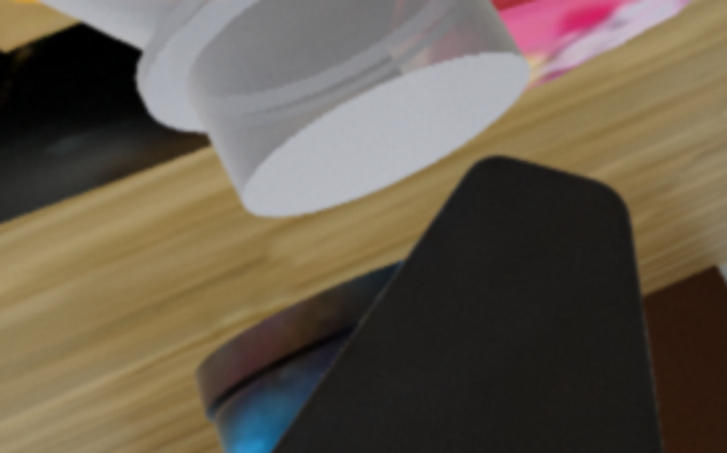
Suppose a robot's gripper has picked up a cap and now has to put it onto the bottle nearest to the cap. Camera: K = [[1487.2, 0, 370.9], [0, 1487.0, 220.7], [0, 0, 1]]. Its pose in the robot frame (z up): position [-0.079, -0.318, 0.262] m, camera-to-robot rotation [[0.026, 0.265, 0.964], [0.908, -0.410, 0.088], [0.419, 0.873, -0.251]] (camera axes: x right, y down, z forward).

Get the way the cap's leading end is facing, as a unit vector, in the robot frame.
[0.01, 0.09, -1.00]

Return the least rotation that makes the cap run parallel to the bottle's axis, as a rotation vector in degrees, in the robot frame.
[-5, 1, 0]

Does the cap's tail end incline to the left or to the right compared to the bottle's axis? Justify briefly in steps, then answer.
Leading end at (388, 314)
10 mm back along its center line: (432, 434)
If it were straight, that would be at (443, 430)
The difference has a component of 11.6 px to the left
At about 13.06 px/mm, that's 11.6 / 13.06 = 0.9 mm
Its tail end leans asin(0.9 / 10) = 5° that way, so its leading end points to the right
=> Left

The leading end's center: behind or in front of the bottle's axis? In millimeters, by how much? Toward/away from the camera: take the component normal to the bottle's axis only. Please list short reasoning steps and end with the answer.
Leading end at (388, 314), bottle at (387, 139)
Gap along the axis ≈ 13.4 mm
Pushed straight on, it lands at (317, 166)
Its miss has a component of 6.6 px toward the viewer
Scale that way ≈ 3.65 px/mm
Offset = 6.6 / 3.65 = 1.8 mm
=> In front, 1.8 mm

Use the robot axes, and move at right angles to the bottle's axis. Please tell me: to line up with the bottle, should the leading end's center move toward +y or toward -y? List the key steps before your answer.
Move to the right ≈ 6.0 mm, along [-0.10, 0.99, 0.00]
Move away from the viewer ≈ 1.8 mm, along [0.99, 0.10, 0.00]
y: 6.0 × 0.99 + 1.8 × 0.1 = 6.1 mm
=> +y

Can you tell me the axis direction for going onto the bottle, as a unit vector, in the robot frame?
[0.00, 0.00, -1.00]

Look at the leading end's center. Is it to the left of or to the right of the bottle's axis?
Left

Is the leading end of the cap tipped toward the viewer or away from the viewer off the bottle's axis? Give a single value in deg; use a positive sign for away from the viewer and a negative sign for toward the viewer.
+1

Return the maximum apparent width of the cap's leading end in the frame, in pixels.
411 px

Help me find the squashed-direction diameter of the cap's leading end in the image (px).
86 px
